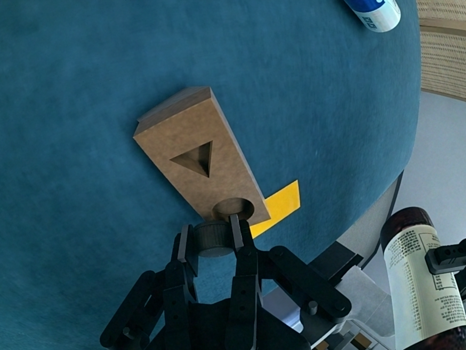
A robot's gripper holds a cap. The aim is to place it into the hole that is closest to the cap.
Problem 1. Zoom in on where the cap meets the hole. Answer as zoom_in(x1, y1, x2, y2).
zoom_in(110, 130, 270, 290)
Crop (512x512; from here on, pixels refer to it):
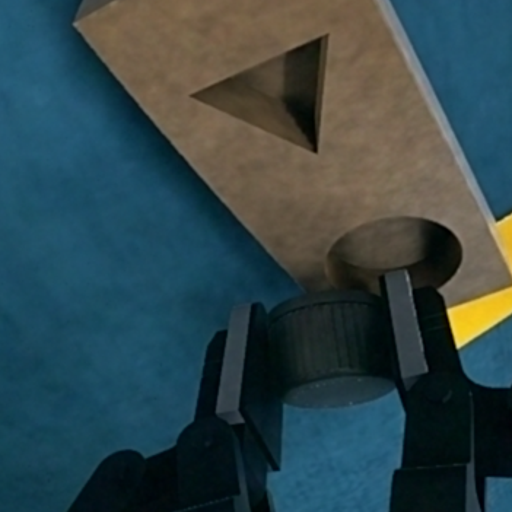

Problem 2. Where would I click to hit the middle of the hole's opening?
[394, 263]

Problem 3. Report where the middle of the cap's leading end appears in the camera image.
[327, 315]

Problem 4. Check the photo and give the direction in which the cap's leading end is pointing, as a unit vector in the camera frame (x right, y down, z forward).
[-0.17, -0.80, 0.57]

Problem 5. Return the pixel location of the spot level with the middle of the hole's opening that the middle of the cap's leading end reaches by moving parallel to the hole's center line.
[324, 275]

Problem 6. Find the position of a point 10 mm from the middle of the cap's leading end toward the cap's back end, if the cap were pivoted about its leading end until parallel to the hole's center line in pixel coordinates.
[331, 351]

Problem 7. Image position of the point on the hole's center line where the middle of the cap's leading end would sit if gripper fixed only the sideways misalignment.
[401, 303]

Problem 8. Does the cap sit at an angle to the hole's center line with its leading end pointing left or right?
Left

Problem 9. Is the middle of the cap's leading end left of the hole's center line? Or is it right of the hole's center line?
Left

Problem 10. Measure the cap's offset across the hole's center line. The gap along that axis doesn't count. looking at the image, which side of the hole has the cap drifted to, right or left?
left

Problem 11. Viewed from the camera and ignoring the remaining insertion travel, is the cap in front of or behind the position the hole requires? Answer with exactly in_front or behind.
behind

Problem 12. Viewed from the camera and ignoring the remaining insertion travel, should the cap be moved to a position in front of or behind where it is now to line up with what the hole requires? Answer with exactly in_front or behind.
in_front

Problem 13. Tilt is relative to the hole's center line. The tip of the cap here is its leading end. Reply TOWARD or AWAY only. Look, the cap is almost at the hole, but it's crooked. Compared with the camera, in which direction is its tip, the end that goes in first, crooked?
TOWARD
